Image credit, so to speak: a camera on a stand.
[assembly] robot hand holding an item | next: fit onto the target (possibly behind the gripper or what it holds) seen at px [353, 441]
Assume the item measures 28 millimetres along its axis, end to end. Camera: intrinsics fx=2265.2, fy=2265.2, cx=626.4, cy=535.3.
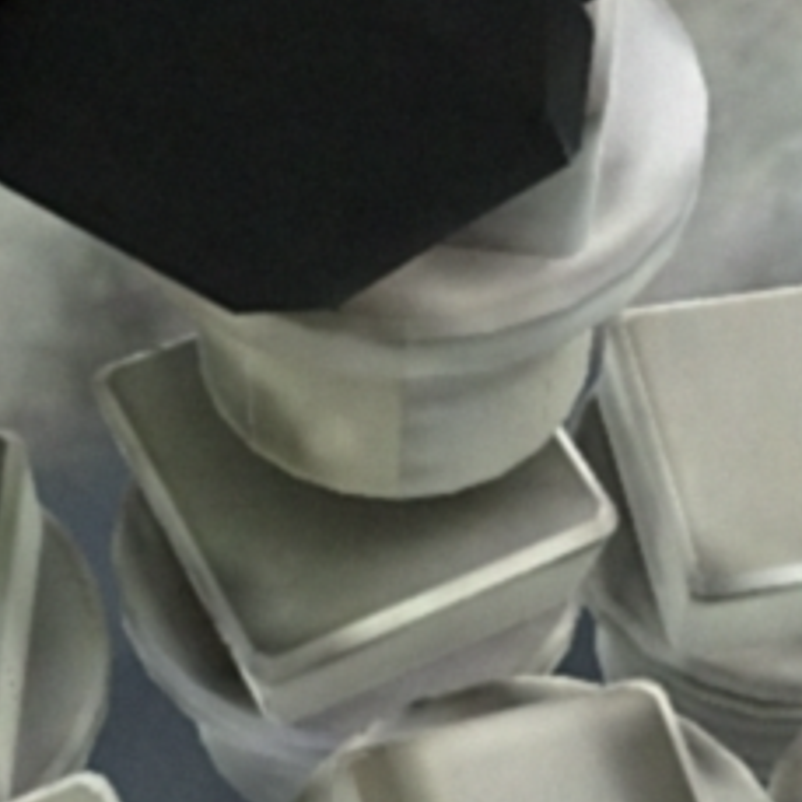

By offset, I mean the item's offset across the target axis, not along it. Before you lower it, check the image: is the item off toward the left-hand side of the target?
No
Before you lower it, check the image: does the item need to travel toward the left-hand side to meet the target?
Yes
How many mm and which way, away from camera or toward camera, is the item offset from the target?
2.4 mm away from the camera.
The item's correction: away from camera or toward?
Toward the camera.
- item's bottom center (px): (395,346)
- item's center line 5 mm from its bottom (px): (396,284)
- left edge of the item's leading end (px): (197,343)
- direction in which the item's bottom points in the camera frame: [-0.10, 0.53, 0.84]
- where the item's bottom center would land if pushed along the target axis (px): (393,403)
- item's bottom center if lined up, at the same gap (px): (352,385)
